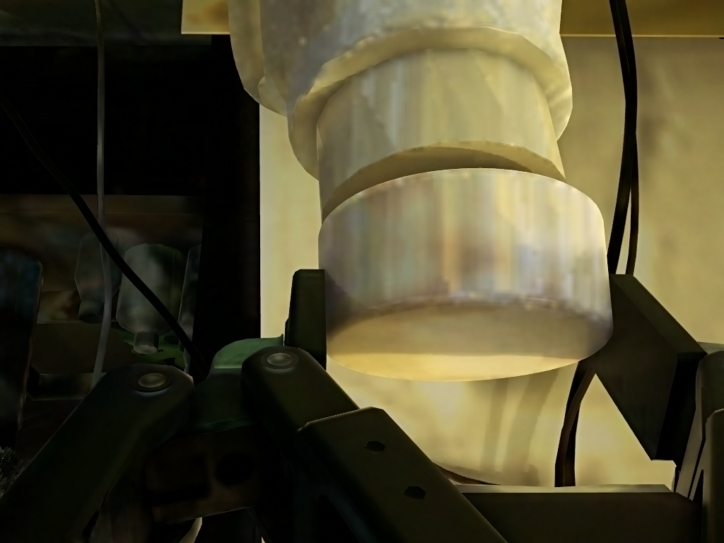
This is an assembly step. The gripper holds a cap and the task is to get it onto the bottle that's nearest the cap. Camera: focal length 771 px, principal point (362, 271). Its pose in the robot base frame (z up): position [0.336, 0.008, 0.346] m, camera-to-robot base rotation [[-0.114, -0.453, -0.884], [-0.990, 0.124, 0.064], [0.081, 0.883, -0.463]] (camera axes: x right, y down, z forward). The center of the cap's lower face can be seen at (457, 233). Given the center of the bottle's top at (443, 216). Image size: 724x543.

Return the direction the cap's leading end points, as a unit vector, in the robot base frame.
[0.10, -0.09, -0.99]

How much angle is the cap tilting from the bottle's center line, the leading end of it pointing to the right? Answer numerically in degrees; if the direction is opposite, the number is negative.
5

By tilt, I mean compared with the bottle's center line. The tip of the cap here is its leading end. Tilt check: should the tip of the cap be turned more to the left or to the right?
left

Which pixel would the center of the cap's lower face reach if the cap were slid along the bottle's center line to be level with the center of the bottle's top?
(454, 214)

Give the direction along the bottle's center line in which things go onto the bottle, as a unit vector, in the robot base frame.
[0.00, 0.00, -1.00]

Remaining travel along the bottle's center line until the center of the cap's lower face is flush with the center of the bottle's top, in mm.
5.0 mm

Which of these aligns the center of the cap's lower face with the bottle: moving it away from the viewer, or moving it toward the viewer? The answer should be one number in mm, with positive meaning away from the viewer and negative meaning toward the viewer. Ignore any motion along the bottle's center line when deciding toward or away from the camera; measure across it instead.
0.3

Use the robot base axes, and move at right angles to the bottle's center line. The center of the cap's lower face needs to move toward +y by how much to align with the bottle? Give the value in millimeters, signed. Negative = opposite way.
2.4

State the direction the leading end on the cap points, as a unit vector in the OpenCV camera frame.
[0.00, -0.93, 0.37]

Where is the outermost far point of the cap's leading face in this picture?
(465, 281)

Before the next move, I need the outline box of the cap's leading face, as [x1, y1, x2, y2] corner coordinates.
[319, 164, 600, 282]

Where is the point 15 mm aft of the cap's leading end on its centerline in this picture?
(461, 296)

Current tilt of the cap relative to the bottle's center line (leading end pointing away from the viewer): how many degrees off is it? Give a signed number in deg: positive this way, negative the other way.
-5

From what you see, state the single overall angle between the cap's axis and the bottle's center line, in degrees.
8
